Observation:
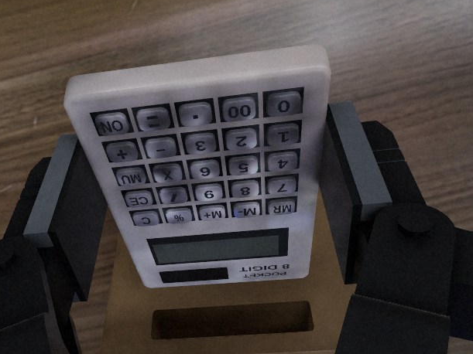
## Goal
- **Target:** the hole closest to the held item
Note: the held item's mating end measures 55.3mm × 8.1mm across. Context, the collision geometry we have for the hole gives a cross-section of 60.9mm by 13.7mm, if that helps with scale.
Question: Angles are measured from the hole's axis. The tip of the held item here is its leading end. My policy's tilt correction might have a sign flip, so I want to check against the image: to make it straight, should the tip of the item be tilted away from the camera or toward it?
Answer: The tip should be tilted toward the camera.
